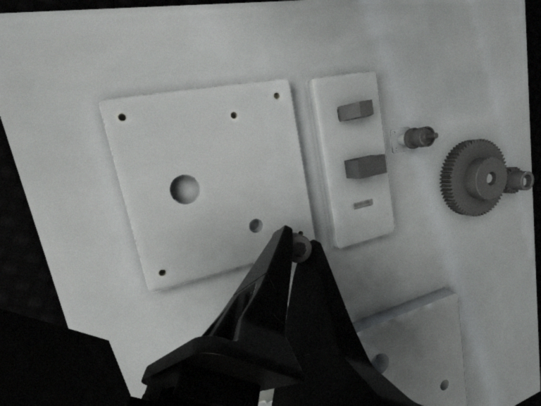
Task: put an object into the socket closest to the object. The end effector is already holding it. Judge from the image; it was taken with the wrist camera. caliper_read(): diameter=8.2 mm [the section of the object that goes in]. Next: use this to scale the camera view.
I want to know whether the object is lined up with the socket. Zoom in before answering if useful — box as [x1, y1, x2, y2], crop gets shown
[210, 170, 310, 270]
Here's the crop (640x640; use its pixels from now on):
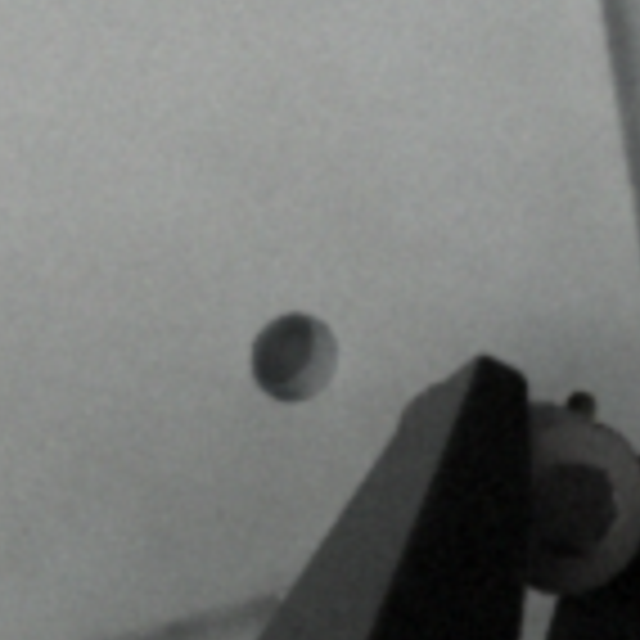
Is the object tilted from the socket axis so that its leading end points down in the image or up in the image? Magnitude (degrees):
0°
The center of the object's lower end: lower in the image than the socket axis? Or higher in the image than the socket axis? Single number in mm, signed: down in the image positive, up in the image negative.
+0.8
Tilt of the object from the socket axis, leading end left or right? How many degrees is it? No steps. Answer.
0°
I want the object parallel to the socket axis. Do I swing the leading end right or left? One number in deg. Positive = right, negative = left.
0
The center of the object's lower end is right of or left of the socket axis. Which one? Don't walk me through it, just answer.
Right
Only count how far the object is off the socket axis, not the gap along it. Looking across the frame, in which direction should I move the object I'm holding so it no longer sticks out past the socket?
To the left.
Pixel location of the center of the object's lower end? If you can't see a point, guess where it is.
[441, 428]
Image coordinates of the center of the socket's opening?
[296, 358]
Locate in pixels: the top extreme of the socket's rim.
[296, 313]
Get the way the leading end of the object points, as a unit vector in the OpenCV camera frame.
[-0.32, -0.11, 0.94]
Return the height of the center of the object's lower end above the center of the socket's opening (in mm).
31.5
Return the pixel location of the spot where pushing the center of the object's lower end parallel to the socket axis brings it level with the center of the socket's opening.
[336, 363]
